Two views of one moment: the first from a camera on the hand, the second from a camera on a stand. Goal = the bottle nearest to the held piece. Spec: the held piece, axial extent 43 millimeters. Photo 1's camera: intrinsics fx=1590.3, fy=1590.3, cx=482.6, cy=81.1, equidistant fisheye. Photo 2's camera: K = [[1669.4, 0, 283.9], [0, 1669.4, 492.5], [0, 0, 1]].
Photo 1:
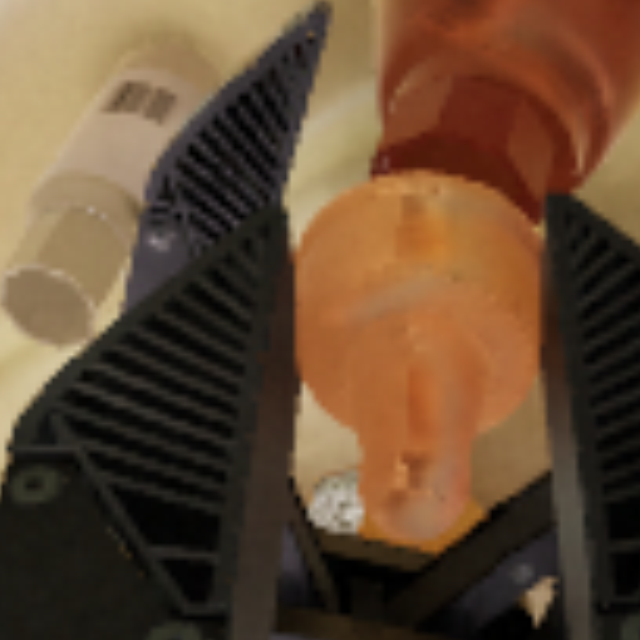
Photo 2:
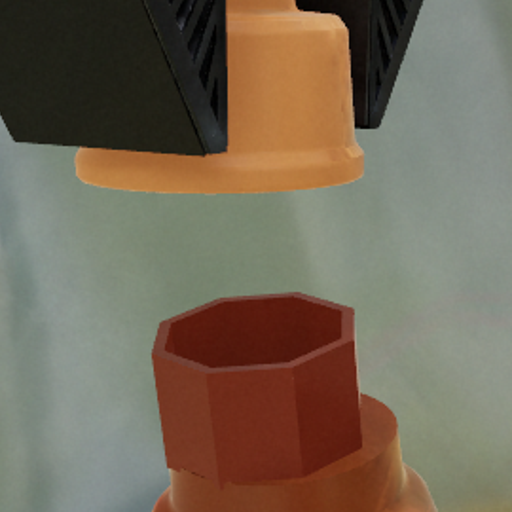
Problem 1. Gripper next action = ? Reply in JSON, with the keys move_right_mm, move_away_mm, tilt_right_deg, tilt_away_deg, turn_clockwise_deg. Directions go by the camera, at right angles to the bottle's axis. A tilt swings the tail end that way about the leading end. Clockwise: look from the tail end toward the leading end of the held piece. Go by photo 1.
{"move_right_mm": 0.6, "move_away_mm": 2.3, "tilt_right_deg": -11, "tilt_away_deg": 4, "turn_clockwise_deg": 0}
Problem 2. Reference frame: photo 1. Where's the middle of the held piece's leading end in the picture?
[420, 275]
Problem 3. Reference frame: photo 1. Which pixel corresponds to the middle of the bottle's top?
[449, 205]
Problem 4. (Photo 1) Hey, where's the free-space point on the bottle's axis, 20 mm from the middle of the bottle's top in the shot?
[418, 299]
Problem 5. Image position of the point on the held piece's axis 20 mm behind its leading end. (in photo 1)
[418, 381]
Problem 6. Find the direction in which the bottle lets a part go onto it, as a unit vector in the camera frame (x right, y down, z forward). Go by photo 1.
[0.18, -0.52, 0.83]
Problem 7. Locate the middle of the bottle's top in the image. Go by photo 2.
[254, 330]
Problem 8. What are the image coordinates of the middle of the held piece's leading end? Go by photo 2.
[220, 176]
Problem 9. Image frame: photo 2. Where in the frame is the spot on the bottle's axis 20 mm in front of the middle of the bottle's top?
[236, 163]
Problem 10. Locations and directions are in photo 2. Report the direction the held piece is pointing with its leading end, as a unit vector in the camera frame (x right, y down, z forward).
[0.00, 0.96, 0.29]
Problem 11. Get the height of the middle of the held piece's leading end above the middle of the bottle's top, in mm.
18.3 mm
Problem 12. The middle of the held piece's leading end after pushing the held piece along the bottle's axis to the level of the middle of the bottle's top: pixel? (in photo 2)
[237, 327]
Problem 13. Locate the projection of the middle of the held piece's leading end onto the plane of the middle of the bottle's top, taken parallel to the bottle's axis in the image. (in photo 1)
[449, 191]
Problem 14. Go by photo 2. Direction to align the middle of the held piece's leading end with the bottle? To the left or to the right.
right
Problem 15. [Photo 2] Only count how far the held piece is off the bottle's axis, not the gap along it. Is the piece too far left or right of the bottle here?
left
